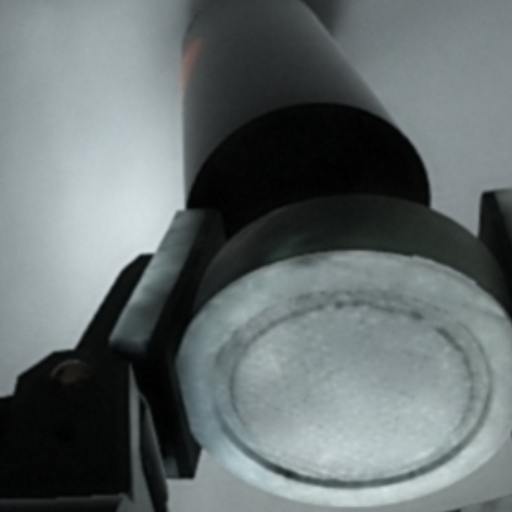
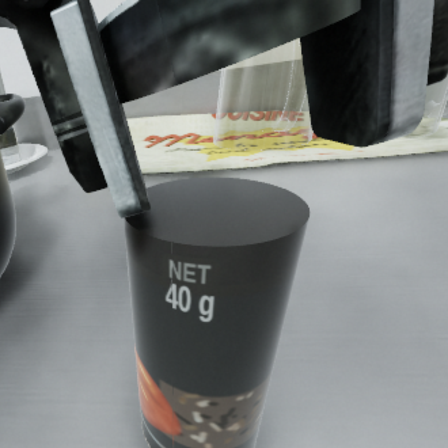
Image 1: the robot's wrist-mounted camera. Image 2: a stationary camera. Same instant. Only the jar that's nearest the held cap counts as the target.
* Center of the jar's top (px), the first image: (311, 219)
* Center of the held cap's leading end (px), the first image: (353, 332)
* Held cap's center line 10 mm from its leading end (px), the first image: (351, 385)
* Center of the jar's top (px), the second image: (207, 203)
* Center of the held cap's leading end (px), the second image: (218, 62)
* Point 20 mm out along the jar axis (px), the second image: (212, 112)
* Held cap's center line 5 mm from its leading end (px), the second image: (213, 33)
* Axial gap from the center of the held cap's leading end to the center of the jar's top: 28.8 mm
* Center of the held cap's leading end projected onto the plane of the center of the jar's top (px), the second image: (209, 204)
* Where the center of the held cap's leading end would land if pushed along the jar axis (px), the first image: (313, 221)
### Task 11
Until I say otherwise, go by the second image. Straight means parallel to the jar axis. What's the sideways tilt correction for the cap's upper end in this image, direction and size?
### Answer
Right, 14°
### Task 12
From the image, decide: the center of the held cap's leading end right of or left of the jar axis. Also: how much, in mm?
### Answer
0.4 mm right
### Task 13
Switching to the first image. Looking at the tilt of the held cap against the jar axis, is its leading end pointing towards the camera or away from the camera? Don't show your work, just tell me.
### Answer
Away
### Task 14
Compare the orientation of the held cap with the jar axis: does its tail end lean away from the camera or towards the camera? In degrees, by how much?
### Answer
5° towards
